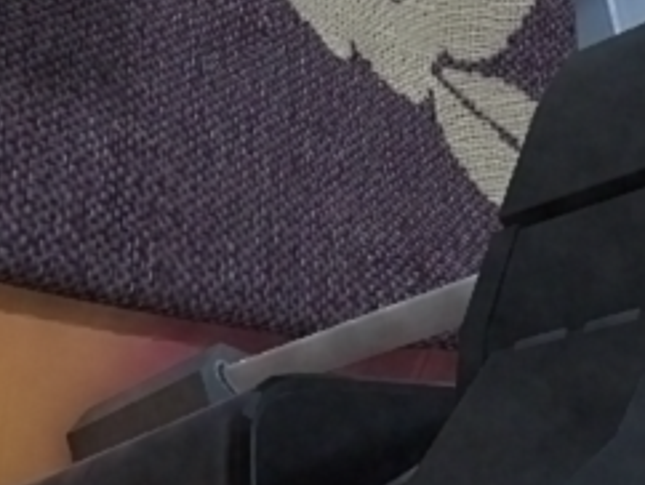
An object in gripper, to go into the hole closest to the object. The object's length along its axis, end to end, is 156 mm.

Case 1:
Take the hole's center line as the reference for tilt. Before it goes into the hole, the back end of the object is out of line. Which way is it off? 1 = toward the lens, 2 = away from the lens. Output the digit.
2
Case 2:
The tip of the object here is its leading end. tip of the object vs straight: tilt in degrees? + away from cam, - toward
-4°
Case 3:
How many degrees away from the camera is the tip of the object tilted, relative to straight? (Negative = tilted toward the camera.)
-4°
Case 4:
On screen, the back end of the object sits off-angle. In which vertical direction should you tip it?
Up
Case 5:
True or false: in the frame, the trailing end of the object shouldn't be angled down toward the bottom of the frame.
True
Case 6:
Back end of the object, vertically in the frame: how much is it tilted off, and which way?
4°, down
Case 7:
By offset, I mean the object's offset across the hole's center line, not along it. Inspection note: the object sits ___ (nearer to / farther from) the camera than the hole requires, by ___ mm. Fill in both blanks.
Nearer to, 5 mm
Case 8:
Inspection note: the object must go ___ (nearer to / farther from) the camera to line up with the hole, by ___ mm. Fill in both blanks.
Farther from, 5 mm
